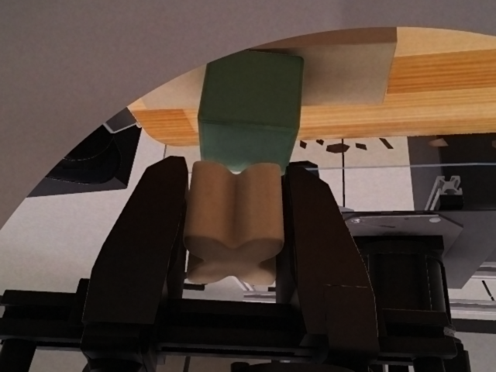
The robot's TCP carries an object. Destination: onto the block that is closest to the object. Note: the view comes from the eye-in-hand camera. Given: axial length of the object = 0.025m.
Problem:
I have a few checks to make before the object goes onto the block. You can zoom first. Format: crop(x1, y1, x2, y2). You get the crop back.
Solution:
crop(90, 70, 340, 320)
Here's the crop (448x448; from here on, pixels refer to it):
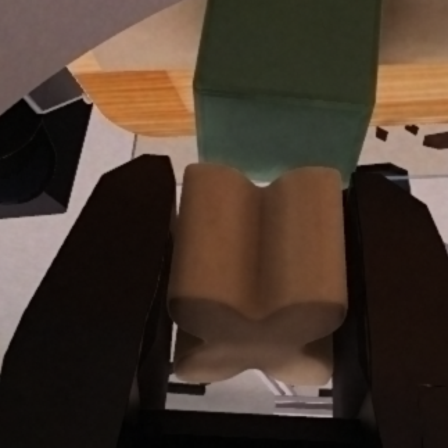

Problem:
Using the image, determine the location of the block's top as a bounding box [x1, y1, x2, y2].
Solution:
[191, 88, 374, 195]

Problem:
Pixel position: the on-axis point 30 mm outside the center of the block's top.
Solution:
[259, 311]

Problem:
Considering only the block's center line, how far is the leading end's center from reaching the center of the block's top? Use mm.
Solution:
13.2 mm

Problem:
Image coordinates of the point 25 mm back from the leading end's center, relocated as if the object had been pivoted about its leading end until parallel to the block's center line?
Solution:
[243, 361]

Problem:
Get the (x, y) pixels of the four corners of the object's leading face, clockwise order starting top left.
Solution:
[183, 156], [343, 164], [326, 261], [188, 255]

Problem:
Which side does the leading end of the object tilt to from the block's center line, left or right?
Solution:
Left

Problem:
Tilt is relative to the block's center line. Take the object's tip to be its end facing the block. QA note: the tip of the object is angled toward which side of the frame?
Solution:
Left

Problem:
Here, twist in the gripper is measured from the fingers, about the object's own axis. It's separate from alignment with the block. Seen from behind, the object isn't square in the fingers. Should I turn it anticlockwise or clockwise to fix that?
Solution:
clockwise

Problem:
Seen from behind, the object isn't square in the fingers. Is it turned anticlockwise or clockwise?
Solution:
anticlockwise

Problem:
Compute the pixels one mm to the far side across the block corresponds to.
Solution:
3.0

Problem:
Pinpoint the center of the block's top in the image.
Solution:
[277, 147]

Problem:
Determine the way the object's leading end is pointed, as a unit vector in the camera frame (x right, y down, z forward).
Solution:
[0.01, -0.76, 0.65]

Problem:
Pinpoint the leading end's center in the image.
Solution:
[260, 213]

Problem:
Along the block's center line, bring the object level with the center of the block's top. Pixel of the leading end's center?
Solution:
[268, 145]

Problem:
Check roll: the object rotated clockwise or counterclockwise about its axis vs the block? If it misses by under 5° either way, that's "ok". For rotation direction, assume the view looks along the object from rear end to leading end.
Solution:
ok

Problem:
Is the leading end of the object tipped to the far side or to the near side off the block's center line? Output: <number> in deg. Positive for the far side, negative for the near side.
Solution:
14

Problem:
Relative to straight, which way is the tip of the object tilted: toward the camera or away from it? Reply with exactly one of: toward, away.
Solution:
away

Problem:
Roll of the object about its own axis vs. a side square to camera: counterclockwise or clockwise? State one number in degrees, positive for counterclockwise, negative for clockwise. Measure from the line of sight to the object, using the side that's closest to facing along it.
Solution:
-1
